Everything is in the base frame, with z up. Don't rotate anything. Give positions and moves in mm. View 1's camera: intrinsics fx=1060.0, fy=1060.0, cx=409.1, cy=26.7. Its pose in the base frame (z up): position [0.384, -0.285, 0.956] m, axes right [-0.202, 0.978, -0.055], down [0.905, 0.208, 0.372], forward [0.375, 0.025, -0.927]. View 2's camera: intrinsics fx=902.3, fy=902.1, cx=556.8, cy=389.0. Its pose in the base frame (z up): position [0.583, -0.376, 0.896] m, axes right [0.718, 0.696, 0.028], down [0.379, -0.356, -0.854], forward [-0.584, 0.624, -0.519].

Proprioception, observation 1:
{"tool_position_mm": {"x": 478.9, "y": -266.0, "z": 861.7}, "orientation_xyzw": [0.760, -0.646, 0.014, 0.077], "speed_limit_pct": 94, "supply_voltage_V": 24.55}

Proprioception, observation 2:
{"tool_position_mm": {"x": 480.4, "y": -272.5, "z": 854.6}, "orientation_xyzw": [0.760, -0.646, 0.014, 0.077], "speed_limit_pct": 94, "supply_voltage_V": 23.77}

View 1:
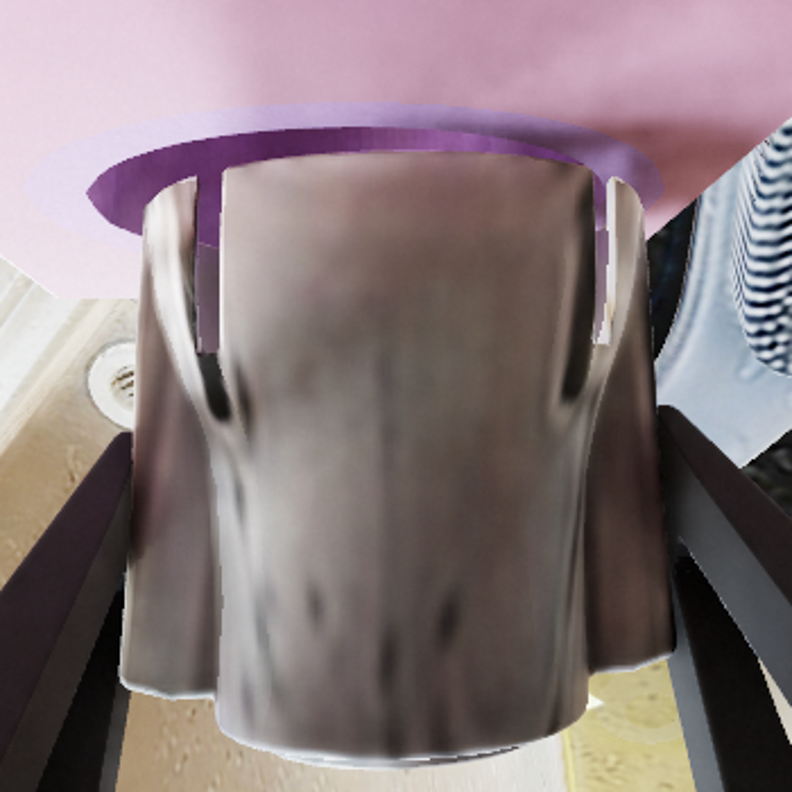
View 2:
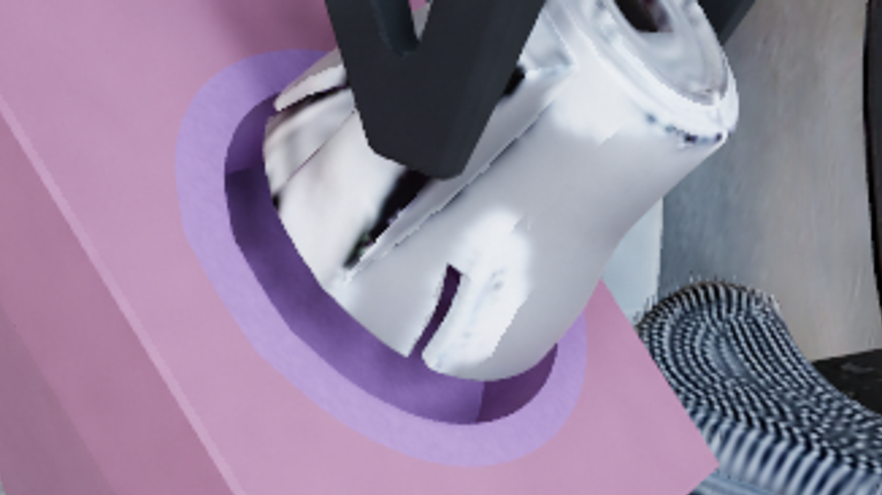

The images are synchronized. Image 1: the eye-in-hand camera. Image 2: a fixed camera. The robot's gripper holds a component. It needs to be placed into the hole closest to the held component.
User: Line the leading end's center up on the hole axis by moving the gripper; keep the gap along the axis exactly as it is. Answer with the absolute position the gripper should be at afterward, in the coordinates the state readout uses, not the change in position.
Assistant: {"x": 483.8, "y": -277.9, "z": 852.9}
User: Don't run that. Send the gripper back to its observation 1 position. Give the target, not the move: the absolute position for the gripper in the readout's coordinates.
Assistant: {"x": 478.9, "y": -266.0, "z": 861.7}
